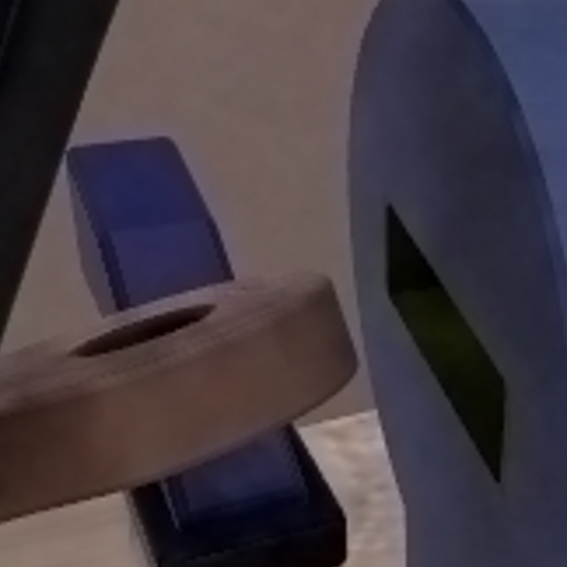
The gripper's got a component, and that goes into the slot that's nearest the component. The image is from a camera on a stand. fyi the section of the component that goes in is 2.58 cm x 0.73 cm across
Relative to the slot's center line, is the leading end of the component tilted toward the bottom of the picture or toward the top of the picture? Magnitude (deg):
10° up
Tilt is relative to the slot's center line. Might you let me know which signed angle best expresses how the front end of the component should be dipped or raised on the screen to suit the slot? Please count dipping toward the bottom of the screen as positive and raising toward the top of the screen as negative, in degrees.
+10°
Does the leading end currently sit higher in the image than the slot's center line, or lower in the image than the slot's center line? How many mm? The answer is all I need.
2.3 mm higher
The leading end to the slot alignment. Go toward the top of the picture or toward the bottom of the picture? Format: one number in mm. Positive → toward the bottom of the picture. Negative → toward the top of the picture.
+2.3
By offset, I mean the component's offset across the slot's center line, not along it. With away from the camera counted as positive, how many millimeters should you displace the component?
1.7 mm
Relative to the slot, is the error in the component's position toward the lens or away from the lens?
Toward the lens
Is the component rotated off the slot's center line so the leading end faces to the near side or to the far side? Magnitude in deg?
7° to the near side
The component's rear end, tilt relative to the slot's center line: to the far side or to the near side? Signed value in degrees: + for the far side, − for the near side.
+7
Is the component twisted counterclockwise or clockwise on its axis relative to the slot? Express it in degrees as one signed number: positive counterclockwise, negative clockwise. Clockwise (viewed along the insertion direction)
+24
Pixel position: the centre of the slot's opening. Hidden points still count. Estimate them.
(438, 332)
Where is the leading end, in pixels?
(343, 316)
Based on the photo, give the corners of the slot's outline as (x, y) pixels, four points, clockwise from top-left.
(386, 198), (506, 383), (500, 488), (386, 293)
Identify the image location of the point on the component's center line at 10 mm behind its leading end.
(206, 363)
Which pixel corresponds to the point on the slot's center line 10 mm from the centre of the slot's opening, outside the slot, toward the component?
(308, 353)
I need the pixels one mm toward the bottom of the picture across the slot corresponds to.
12.9
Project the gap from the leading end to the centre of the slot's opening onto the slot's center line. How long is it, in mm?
7.4 mm
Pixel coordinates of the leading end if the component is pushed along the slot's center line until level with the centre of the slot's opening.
(440, 302)
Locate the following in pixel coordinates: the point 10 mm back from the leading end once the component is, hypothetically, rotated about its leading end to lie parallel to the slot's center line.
(201, 338)
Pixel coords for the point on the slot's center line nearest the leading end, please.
(343, 348)
